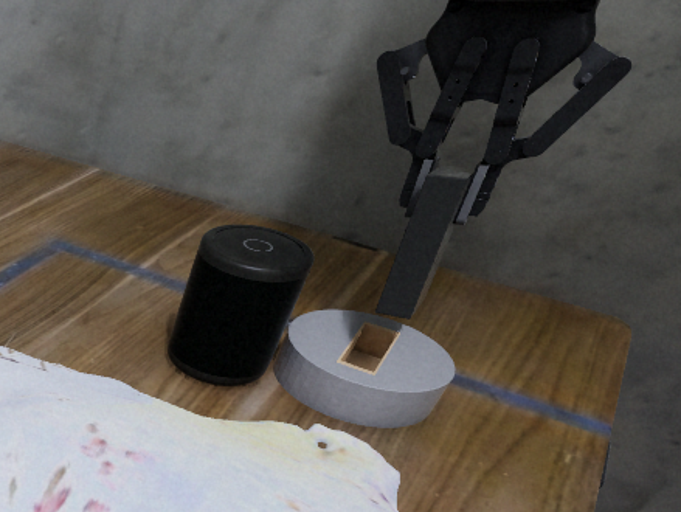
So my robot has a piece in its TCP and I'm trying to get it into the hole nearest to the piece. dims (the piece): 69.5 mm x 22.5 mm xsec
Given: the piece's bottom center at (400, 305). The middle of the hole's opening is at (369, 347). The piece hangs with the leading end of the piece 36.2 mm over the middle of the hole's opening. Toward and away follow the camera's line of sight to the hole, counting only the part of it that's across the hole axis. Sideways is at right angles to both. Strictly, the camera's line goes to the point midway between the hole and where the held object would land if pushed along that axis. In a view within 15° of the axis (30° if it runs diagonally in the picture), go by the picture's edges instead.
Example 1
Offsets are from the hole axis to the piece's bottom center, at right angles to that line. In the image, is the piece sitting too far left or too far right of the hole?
Right
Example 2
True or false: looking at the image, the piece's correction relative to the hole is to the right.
False
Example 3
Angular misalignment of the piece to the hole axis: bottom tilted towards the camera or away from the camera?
Towards
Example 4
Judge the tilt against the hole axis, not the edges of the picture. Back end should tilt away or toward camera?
toward
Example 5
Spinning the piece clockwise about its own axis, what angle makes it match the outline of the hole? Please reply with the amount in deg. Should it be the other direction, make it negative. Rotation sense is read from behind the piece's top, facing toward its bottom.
0
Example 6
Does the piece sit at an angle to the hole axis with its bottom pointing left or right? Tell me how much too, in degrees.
Right, 7°
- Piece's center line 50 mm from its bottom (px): (428, 235)
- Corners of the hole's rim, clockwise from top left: (365, 324), (397, 334), (373, 372), (340, 360)
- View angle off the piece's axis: 77°
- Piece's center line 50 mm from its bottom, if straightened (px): (436, 240)
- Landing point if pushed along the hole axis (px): (377, 347)
